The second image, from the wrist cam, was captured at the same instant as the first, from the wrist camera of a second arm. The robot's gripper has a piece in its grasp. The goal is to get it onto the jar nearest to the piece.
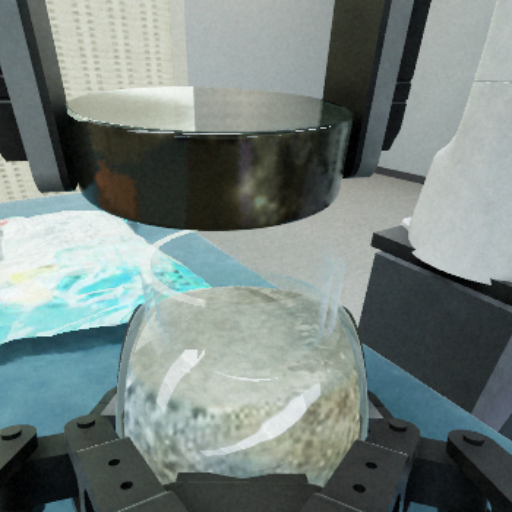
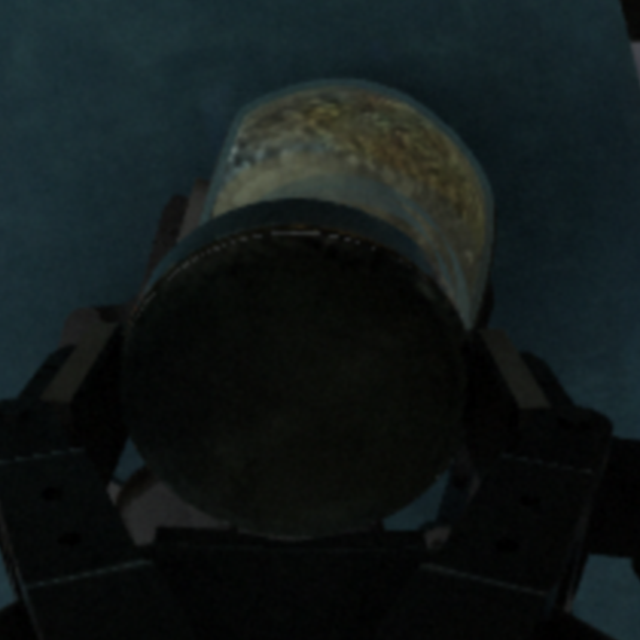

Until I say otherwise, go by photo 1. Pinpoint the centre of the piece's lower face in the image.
[212, 179]

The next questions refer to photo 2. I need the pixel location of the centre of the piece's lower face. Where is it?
[297, 356]

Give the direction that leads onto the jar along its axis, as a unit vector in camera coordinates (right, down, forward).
[-0.03, -0.18, 0.98]

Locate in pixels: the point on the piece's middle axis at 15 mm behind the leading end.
[296, 394]

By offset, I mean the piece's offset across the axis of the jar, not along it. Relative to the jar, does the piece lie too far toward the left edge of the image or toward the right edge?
It lies too far toward the left edge.

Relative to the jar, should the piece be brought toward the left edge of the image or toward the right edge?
It should be brought toward the right edge.

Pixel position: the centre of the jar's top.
[336, 320]

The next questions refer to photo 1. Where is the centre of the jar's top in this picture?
[242, 257]

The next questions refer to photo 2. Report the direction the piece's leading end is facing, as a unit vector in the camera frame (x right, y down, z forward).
[-0.03, -0.25, 0.97]

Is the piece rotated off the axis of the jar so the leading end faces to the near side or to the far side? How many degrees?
Near side, 5 deg

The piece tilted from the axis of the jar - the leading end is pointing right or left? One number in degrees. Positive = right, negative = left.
0

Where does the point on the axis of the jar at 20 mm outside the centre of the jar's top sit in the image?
[340, 354]

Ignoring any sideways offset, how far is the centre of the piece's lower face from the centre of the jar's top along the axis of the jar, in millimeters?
22.7 mm

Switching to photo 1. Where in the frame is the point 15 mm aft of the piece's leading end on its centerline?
[211, 114]

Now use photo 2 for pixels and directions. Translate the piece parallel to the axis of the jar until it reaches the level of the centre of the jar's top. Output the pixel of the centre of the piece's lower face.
[299, 317]

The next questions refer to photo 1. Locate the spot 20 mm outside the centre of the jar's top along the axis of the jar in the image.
[243, 188]

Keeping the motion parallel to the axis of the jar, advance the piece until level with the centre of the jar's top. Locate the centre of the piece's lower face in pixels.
[214, 259]

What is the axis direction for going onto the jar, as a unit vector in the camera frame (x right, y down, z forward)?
[-0.02, 0.84, 0.55]
